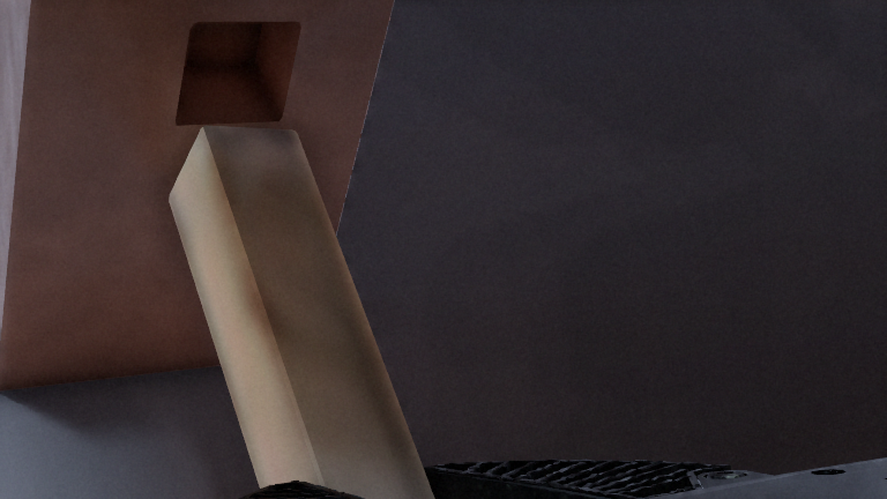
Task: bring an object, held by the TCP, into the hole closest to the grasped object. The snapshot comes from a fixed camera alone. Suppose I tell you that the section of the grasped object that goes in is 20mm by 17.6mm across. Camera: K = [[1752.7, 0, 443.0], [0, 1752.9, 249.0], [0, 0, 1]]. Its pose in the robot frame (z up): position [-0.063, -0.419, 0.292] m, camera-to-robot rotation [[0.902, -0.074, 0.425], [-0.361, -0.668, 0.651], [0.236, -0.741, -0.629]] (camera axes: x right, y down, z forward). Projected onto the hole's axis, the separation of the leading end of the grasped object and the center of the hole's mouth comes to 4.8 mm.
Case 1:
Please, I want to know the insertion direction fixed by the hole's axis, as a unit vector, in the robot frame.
[0.00, 1.00, 0.00]

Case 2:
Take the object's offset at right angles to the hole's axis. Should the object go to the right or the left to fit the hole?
It should go to the right.

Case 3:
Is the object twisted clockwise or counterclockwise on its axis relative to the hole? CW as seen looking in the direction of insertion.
clockwise

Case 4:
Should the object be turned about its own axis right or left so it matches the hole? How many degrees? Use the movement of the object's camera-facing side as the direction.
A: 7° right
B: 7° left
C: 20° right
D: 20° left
B

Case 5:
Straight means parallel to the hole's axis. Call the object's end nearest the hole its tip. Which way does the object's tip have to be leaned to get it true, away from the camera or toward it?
Away

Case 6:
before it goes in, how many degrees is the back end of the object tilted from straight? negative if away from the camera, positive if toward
-10°

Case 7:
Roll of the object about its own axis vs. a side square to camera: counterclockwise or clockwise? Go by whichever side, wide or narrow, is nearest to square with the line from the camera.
clockwise

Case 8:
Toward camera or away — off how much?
13.0 mm away from the camera.

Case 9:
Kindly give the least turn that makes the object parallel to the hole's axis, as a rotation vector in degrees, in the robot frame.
[-12, 0, 0]

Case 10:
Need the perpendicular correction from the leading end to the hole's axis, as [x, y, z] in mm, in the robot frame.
[0.1, 0.0, 14.8]
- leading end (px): [231, 161]
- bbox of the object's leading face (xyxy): [165, 122, 299, 197]
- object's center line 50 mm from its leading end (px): [312, 414]
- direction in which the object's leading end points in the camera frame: [-0.31, -0.80, 0.51]
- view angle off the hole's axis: 41°
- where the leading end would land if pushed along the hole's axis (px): [223, 143]
